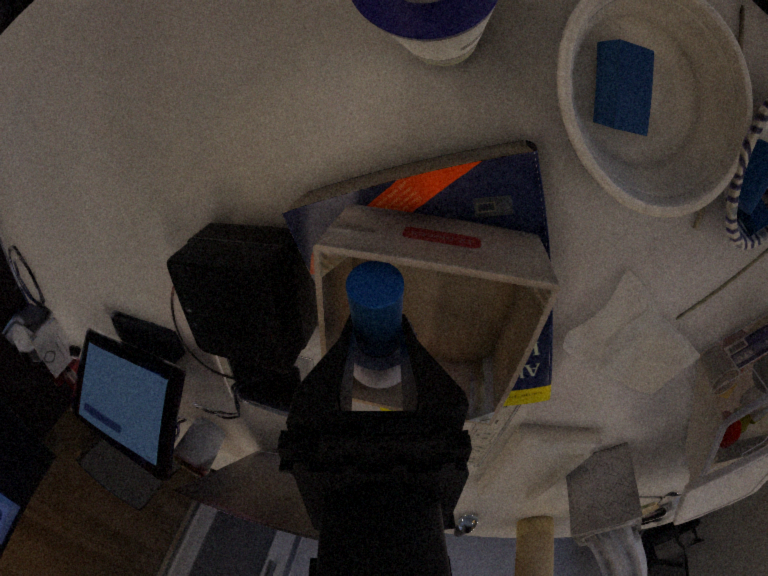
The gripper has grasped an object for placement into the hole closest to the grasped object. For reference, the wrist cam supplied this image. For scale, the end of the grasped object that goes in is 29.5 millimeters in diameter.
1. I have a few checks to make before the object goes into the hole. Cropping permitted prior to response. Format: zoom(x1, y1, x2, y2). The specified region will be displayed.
zoom(290, 260, 440, 410)
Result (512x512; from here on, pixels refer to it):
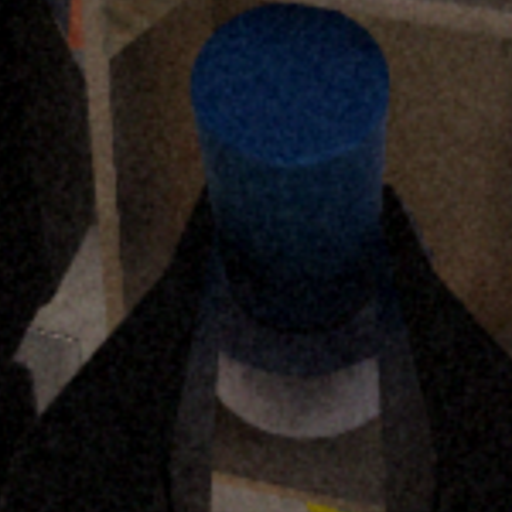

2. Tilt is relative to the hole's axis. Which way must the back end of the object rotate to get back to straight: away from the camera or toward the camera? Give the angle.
Away from the camera, 2°

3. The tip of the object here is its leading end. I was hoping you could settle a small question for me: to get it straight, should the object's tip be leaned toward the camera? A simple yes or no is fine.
Yes

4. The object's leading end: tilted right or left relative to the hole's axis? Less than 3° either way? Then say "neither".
neither

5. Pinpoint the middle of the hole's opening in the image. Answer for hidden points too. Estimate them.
[302, 261]

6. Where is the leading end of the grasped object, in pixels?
[300, 258]

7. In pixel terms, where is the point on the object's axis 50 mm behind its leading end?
[290, 115]

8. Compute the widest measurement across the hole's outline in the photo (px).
160 px

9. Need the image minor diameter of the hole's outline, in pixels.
140 px

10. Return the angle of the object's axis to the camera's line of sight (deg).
26°

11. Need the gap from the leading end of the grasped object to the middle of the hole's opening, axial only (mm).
4.3 mm

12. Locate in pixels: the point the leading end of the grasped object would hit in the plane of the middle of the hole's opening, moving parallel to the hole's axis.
[301, 268]

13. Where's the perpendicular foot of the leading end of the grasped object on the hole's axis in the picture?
[301, 250]

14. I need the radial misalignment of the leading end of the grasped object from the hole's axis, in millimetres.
1.6 mm
